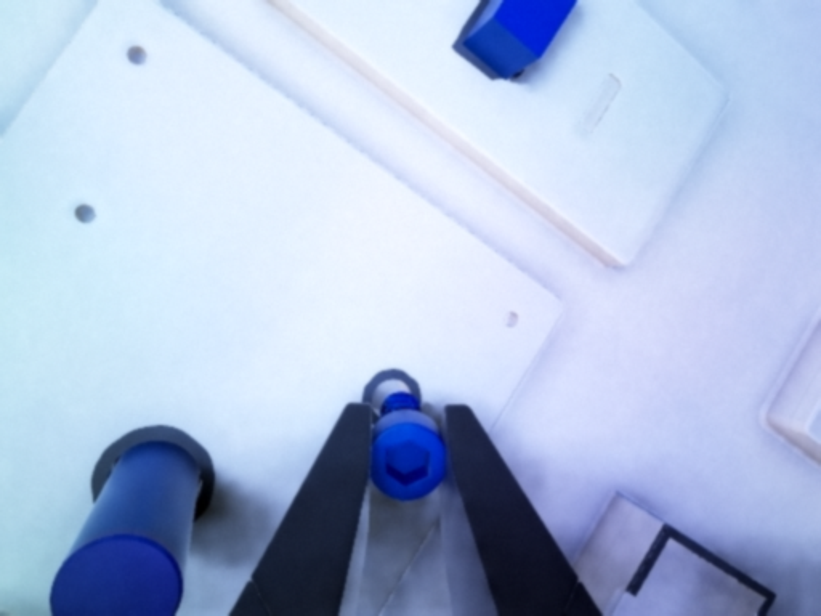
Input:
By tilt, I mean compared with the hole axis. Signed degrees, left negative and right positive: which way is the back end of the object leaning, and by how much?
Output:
-13°

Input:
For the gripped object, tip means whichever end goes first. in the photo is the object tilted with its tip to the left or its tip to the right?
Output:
right

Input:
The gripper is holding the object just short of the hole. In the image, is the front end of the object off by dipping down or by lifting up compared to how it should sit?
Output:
up

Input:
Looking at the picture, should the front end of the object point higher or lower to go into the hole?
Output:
lower
